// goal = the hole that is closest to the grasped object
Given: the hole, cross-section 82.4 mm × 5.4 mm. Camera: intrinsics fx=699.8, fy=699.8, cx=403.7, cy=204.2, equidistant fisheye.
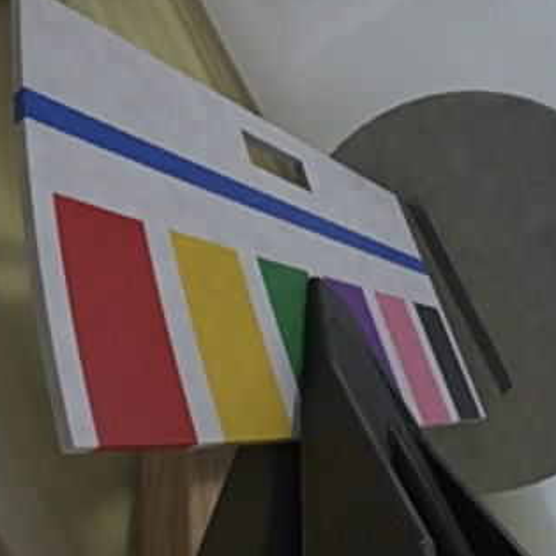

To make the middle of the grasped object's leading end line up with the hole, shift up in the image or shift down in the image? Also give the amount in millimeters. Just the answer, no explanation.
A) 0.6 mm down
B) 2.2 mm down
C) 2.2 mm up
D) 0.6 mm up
C

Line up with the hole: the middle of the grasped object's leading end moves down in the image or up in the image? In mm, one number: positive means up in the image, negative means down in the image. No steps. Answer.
2.2

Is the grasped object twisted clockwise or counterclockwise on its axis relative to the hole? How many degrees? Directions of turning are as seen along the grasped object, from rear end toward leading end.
1 deg clockwise

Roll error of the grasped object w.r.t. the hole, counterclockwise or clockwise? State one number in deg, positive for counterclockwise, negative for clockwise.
-1

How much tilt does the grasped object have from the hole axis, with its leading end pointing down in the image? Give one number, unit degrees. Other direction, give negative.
8

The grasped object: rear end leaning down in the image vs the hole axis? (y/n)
No
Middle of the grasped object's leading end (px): x=434, y=303
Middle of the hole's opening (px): x=459, y=293
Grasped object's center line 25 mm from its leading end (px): x=401, y=293
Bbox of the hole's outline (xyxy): [404, 193, 515, 395]
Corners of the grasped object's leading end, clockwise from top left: x=388, y=200, x=396, y=196, x=485, y=416, x=477, y=419
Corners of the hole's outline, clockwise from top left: x=404, y=200, x=416, y=193, x=515, y=389, x=502, y=395
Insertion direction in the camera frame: [0.33, 0.10, 0.94]
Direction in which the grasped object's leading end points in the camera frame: [0.42, 0.24, 0.88]

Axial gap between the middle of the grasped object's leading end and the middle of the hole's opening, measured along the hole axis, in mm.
Can't tell exactly at this size: about 18 to 45 mm. A closer look would settle it.
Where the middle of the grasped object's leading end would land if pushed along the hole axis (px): x=463, y=299
